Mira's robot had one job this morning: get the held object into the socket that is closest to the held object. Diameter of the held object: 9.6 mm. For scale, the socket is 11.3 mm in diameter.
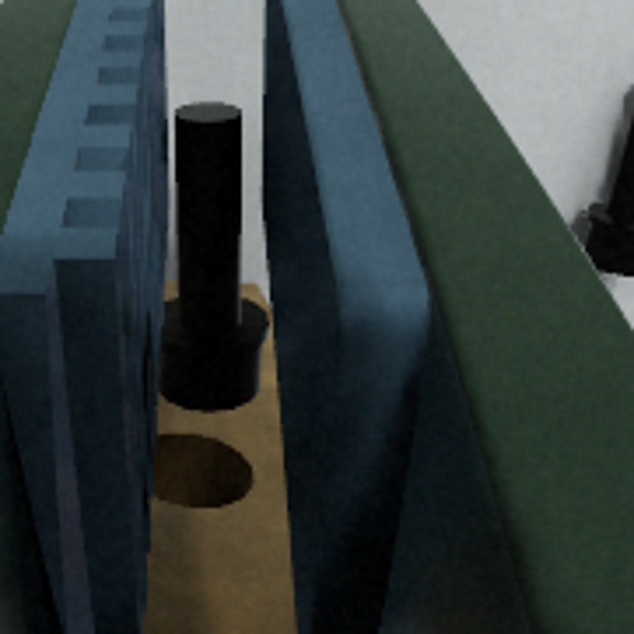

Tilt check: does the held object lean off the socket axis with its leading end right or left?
Right

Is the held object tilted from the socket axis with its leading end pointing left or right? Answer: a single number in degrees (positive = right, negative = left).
9

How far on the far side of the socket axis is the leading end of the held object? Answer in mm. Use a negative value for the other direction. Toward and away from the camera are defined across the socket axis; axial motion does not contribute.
-3

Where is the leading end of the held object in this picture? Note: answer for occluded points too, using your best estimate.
(209, 384)

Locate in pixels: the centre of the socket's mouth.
(191, 469)

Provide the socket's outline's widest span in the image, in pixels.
126 px

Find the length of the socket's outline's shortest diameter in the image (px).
73 px

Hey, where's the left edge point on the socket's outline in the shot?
(127, 457)

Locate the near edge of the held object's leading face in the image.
(204, 412)

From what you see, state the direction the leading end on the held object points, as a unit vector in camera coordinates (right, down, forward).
[0.01, 0.96, 0.28]

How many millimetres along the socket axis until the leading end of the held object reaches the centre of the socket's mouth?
10 mm

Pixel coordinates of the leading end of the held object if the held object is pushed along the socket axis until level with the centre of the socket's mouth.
(190, 486)

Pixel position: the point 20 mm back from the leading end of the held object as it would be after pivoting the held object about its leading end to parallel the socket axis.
(250, 153)
